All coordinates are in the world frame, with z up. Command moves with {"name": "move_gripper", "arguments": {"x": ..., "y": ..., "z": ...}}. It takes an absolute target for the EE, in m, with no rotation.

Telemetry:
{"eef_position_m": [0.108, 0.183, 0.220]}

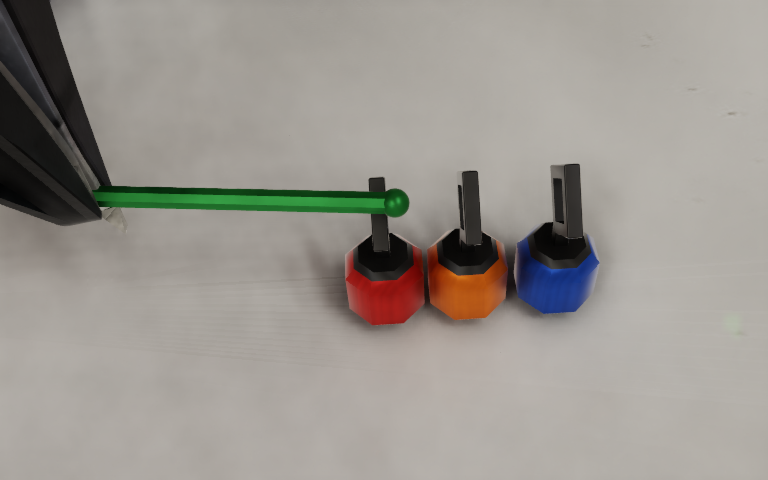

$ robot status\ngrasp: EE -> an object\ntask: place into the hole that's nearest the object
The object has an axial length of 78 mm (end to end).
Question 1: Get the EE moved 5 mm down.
{"name": "move_gripper", "arguments": {"x": 0.108, "y": 0.183, "z": 0.215}}
